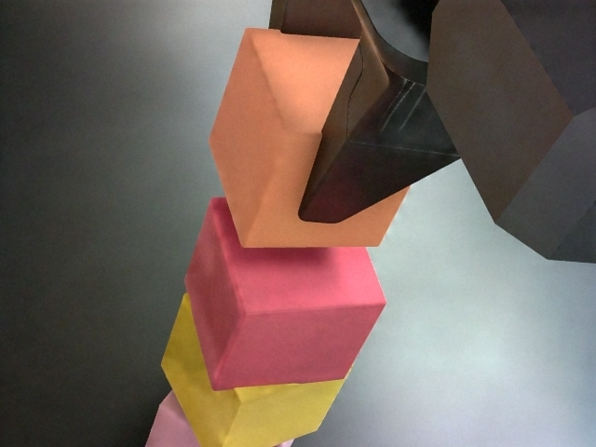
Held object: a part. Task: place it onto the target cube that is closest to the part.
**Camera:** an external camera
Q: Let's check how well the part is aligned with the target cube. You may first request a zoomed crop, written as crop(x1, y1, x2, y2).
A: crop(90, 60, 440, 410)
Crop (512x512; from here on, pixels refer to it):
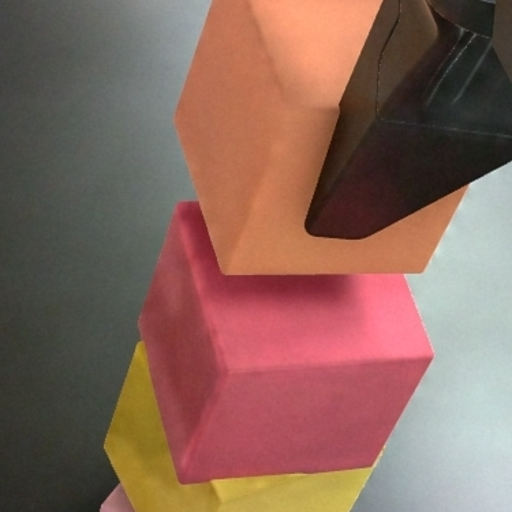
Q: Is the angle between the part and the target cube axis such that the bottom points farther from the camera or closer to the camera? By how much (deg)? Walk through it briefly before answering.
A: If it were straight, the part would be seen about 45° from end-on
It's seen about 49° from end-on
Its back end leans 49 - 45 = 4° farther from the camera, so its bottom points closer to the camera
Answer: closer, 4°
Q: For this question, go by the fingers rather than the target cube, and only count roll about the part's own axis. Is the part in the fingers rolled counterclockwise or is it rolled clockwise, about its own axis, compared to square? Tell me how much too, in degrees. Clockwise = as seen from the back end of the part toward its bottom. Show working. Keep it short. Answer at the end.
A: Across its bottom, its midline runs from (194, 194) to (391, 197)
Square in the fingers, that would run from (194, 194) to (391, 197)
So it's rolled about 0°
Answer: 0°
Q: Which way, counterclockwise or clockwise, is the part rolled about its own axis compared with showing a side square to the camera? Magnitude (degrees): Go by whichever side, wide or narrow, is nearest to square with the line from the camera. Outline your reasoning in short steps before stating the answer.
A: Across its bottom, its midline runs from (194, 194) to (391, 197)
Square to the camera, that would run from (196, 154) to (394, 237)
So it's rolled about 31° counterclockwise
Answer: counterclockwise, 31°
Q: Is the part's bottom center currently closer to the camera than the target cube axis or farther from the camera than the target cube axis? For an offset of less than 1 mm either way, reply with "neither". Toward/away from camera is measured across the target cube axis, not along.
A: farther
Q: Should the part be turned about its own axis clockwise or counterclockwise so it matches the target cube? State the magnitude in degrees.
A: counterclockwise, 1°
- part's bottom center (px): (295, 196)
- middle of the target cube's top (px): (304, 276)
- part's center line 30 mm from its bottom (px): (353, 57)
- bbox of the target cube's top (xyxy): [173, 192, 439, 372]
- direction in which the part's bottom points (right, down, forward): [-0.30, 0.68, 0.67]
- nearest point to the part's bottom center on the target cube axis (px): (319, 242)
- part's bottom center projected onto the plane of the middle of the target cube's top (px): (281, 231)
